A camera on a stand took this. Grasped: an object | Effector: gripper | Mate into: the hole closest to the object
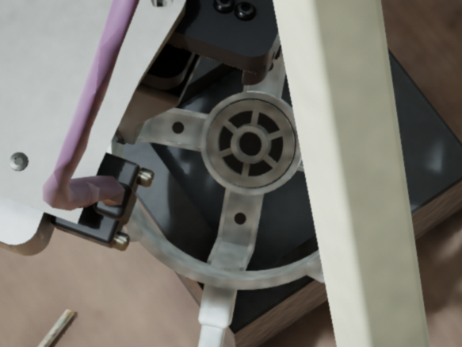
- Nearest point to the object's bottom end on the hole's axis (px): (272, 118)
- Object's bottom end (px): (254, 141)
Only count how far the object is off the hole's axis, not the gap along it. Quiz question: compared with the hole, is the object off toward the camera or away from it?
Toward it
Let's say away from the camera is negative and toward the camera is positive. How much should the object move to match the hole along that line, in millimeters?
-7.8 mm
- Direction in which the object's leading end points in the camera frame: [0.15, -0.10, 0.98]
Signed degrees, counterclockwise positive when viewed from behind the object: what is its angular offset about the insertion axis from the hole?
-1.8
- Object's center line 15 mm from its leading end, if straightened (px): (253, 125)
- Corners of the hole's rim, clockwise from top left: (133, 120), (298, 13), (415, 167), (247, 280)
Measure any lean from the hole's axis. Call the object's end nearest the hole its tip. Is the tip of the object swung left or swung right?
It's swung right.
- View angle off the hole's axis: 19.9 degrees
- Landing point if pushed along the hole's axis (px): (256, 166)
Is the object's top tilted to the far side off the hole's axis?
No
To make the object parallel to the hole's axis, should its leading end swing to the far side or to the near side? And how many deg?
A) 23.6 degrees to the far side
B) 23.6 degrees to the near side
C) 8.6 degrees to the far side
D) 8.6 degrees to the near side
B
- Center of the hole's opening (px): (273, 144)
